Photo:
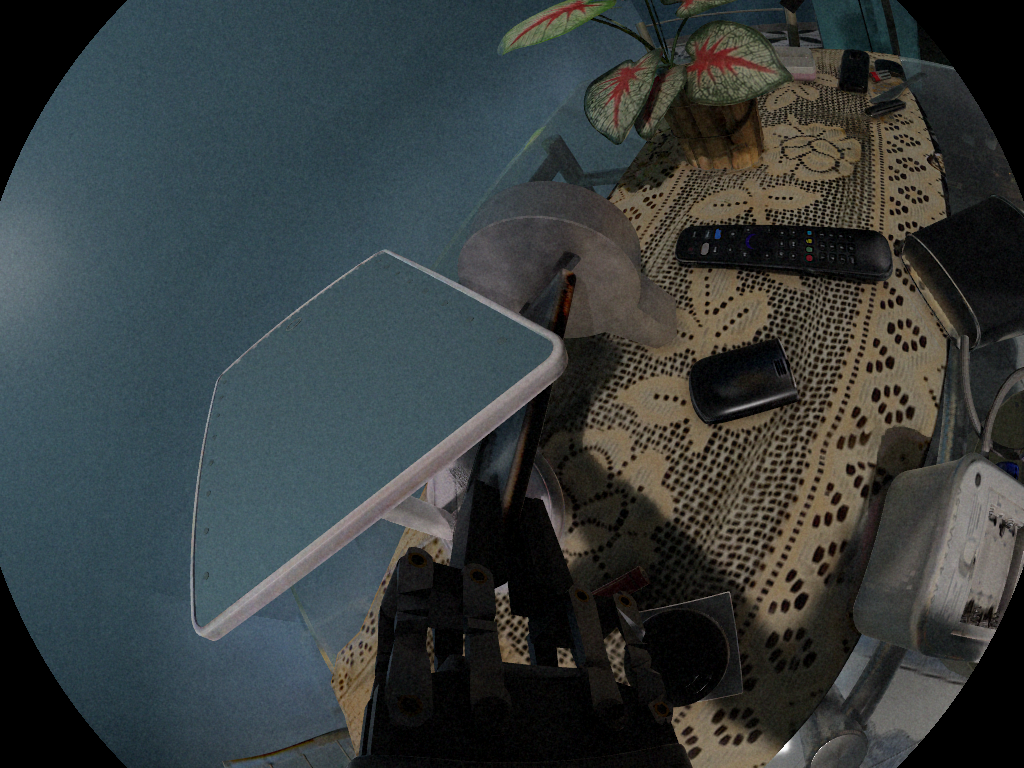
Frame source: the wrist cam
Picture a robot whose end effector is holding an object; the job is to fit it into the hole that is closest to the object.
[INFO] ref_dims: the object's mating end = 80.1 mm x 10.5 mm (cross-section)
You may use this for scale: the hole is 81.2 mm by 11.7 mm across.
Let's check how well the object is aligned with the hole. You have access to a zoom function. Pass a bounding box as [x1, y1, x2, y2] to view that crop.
[380, 200, 720, 540]
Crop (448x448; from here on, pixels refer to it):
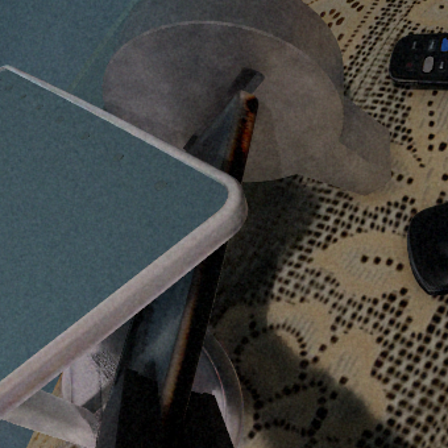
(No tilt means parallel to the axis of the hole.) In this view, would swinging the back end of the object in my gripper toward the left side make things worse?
Yes
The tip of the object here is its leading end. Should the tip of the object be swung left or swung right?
It should be swung left.
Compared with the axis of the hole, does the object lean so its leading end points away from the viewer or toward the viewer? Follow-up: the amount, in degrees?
0°
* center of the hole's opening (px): (219,116)
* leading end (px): (216,127)
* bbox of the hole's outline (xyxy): [185, 67, 261, 154]
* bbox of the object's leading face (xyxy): [186, 88, 254, 158]
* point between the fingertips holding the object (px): (159,410)
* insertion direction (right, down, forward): [0.21, -0.89, 0.40]
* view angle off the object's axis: 53°
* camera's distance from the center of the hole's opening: 26.0 cm
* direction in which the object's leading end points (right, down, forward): [0.25, -0.88, 0.39]
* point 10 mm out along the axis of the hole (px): (216,131)
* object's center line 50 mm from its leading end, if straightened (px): (199,211)
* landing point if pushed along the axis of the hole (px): (219,116)
